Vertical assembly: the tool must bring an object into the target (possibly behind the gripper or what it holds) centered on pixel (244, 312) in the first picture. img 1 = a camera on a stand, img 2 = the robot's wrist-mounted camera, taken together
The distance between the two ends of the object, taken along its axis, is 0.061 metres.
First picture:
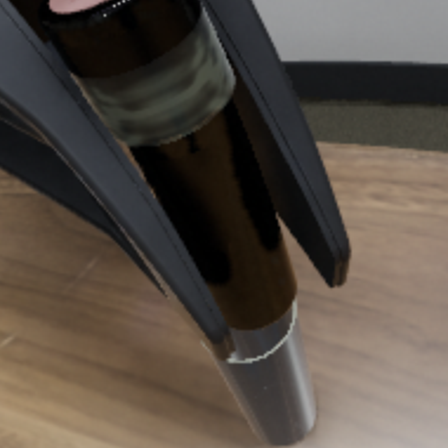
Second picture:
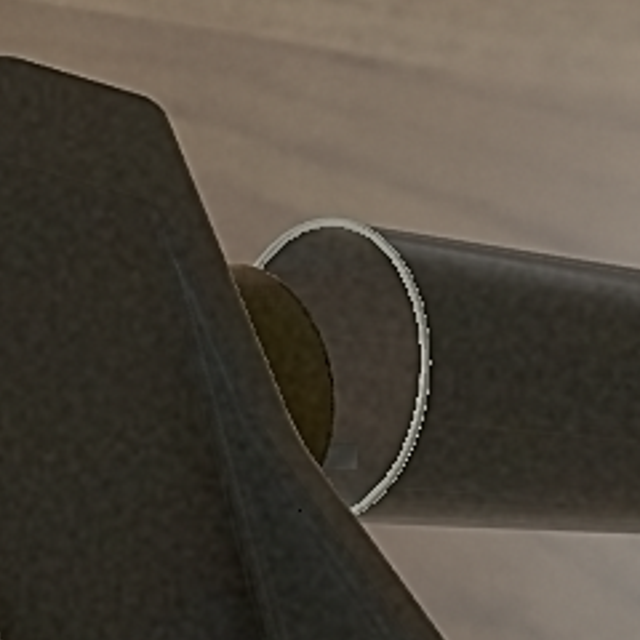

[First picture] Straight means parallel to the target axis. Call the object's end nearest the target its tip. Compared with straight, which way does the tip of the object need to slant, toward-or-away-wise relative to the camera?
Away from the camera

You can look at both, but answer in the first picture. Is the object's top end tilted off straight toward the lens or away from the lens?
Away from the lens, 10 degrees.

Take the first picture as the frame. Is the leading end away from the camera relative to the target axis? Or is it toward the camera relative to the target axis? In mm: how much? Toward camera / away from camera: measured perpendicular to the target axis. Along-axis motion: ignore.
away, 0.6 mm

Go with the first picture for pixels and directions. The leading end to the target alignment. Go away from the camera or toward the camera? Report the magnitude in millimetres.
toward, 0.6 mm
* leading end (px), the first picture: (254, 293)
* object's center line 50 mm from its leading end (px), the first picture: (141, 48)
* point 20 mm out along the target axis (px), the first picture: (219, 253)
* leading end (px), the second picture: (245, 391)
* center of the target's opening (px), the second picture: (317, 369)
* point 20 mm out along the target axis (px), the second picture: (56, 344)
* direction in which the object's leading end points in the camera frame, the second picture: [0.73, 0.00, 0.68]
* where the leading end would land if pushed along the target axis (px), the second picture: (291, 395)
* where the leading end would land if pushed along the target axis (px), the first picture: (257, 303)

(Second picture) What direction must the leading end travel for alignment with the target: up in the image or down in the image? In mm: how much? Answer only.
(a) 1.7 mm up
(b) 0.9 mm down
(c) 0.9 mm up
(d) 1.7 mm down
a

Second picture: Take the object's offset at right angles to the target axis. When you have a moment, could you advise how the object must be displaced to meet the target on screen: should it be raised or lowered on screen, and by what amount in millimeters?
Raised, 1.7 mm
